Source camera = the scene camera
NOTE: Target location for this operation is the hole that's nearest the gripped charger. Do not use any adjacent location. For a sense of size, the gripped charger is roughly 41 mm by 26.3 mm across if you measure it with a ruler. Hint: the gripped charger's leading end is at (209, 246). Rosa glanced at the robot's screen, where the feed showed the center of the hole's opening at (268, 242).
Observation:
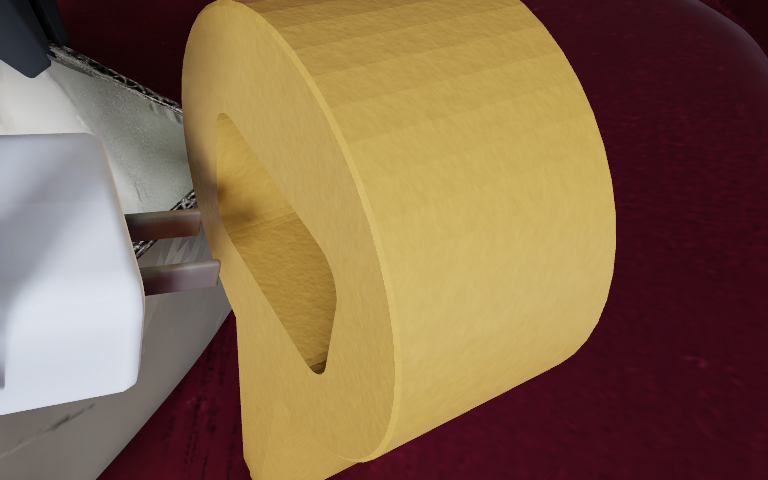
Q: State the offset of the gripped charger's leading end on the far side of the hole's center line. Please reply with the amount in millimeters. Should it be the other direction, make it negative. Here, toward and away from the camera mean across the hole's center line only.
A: 3

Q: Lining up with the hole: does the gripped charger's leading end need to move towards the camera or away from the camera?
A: towards

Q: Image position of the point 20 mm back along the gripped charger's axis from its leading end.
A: (88, 259)

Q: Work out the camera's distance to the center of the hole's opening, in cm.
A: 13.3 cm

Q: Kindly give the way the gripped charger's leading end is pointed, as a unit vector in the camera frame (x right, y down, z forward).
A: [0.88, -0.10, 0.47]

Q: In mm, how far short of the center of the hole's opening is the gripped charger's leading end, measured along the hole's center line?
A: 10 mm

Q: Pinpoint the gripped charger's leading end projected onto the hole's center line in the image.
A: (217, 259)

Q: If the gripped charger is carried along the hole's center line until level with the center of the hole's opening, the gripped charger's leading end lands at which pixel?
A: (259, 230)
